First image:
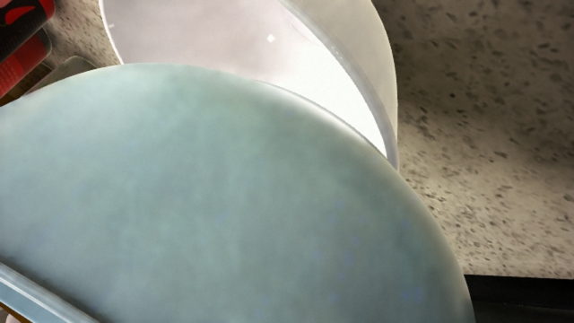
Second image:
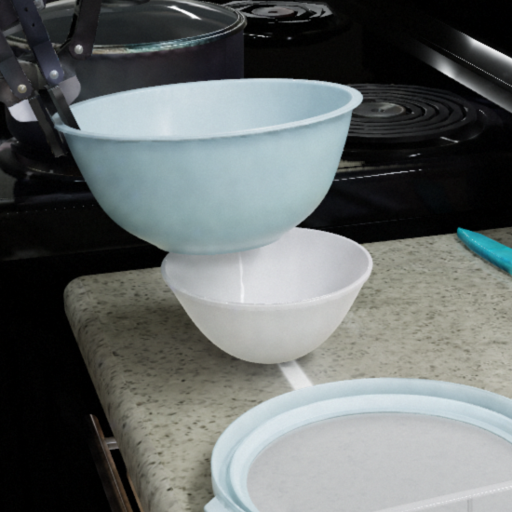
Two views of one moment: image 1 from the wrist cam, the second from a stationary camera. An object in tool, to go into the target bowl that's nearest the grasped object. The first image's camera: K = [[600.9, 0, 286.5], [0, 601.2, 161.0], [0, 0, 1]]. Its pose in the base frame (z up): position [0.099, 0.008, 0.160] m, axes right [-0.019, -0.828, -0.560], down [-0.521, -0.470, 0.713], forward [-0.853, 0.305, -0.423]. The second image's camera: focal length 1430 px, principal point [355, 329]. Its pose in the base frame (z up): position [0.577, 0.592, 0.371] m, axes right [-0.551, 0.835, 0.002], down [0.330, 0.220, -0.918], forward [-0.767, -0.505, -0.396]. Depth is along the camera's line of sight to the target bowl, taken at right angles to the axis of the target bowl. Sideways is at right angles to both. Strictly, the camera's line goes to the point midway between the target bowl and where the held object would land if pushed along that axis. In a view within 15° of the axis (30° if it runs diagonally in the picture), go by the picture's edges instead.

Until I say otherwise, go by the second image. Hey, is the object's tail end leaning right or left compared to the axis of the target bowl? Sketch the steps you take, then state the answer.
Leading end at [219, 236]
50 mm back along its center line: [212, 157]
If it were straight, that would be at [216, 158]
The difference has a component of 4.4 px left
At about 1.67 px/mm, that's 4.4 / 1.67 = 2.6 mm
Its tail end leans asin(2.6 / 50) = 3° that way, so its leading end points right
=> Left
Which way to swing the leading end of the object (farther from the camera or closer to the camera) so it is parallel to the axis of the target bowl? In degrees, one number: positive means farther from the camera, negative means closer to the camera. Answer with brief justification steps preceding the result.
Leading end at [219, 236]
50 mm back along its center line: [212, 157]
If it were straight, that would be at [216, 158]
The difference has a component of 1.9 px farther from the camera
At about 0.47 px/mm, that's 1.9 / 0.47 = 4.0 mm
Its tail end leans asin(4.0 / 50) = 5° that way, so its leading end points closer to the camera
=> 5
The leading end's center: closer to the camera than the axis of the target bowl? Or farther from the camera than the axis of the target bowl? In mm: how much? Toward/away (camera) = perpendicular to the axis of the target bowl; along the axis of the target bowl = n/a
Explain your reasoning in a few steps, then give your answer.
The second image: leading end at [219, 236], target bowl at [267, 265]
The first image: leading end at [295, 163], target bowl at [237, 99]
Let g be the gap along the axis, d the offset away from the second image's camera, and s the offset to the right in the second image
s ≈ -28.3 mm
In the second image it looks 17.9 mm out along the axis: 0.94 g + 0.35 d + 0.01 s = 17.9
In the first image it looks 28.2 mm across the axis (right is positive): 0.91 d - 0.41 s = 28.2
Solving: g = 12.6 mm, d = 18.2 mm
=> Farther, 18.2 mm
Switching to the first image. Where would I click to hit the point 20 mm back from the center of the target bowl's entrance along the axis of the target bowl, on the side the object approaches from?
[203, 138]
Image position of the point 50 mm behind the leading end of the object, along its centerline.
[215, 294]
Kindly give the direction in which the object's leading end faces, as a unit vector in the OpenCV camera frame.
[0.48, -0.77, 0.42]
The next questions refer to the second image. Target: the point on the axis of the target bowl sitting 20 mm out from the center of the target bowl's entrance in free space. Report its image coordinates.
[266, 234]
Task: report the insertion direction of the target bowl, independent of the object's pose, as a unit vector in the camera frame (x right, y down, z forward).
[0.00, 0.92, 0.40]
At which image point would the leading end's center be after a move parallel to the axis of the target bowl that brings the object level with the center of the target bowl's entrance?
[220, 255]
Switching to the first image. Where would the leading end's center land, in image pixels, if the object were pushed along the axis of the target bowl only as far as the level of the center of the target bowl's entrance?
[316, 137]
